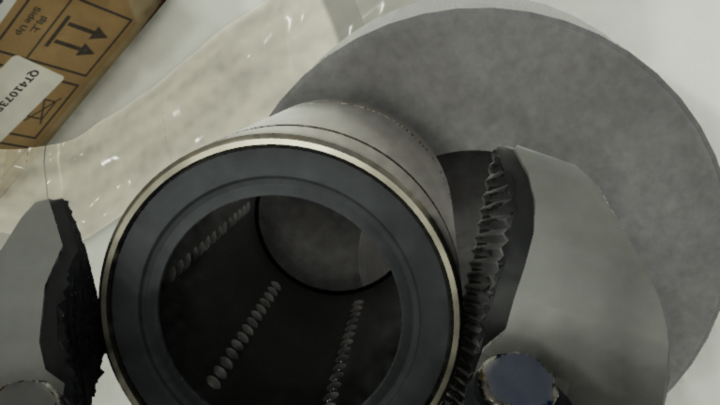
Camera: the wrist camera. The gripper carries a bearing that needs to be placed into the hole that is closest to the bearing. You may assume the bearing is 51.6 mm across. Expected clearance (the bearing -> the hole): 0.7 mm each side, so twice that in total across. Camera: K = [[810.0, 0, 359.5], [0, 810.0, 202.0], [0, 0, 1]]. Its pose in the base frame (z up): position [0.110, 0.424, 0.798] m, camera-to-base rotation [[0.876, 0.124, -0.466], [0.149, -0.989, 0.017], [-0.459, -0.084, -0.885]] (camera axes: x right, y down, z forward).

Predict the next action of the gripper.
Tilt the bearing's back end 7.5 deg away from the camera, pivoting on its leading end. Move the bearing 32.2 mm right and 8.1 mm away from the camera. Then push it straight in.
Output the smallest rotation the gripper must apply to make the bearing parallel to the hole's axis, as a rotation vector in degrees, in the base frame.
[7, 0, -3]
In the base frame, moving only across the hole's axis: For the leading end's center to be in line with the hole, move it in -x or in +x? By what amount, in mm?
+x, 28.1 mm
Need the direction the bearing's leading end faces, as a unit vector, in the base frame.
[-0.40, 0.22, -0.89]
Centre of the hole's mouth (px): [472, 261]
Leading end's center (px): [336, 214]
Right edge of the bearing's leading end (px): [450, 233]
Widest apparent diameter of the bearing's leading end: 231 px
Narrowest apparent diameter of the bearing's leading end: 224 px
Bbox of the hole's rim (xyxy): [358, 150, 589, 363]
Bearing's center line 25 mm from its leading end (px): [320, 241]
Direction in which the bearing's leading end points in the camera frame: [0.09, -0.19, 0.98]
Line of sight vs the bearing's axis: 13.8 deg
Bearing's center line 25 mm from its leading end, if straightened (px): [318, 257]
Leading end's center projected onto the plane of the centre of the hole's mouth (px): [339, 206]
